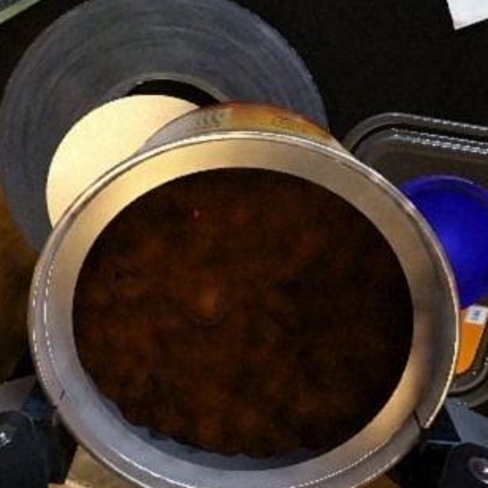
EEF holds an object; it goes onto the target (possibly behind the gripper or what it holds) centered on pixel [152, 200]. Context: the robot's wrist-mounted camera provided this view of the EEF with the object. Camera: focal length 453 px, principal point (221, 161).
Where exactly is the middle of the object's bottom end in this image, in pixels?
(241, 229)
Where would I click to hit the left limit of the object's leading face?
(114, 216)
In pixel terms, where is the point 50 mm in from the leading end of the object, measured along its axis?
(240, 313)
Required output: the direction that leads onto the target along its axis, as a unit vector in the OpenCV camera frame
[-0.03, -0.21, 0.98]
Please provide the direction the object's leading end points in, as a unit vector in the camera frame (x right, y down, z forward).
[0.05, -0.23, 0.97]
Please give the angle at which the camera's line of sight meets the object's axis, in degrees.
22 degrees
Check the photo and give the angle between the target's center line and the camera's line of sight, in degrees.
19 degrees
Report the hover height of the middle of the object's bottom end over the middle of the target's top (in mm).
7.1 mm
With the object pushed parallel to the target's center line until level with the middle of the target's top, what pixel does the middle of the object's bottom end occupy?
(239, 222)
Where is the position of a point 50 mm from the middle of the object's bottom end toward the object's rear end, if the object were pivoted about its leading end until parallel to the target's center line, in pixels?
(256, 310)
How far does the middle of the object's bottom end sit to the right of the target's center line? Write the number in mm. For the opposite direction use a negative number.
30.3
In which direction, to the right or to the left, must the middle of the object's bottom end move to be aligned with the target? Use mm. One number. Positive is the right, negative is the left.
-30.3
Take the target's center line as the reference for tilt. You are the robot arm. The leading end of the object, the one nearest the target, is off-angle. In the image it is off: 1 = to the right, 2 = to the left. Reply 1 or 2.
1
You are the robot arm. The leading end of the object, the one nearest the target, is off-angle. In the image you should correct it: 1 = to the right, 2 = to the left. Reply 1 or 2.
2
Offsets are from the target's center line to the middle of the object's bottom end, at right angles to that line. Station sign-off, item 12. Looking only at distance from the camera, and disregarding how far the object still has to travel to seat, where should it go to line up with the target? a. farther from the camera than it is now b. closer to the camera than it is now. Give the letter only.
b
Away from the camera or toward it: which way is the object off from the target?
away
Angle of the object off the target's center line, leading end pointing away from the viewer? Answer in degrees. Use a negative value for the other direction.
-1
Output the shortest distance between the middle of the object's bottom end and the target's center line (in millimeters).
30.7 mm
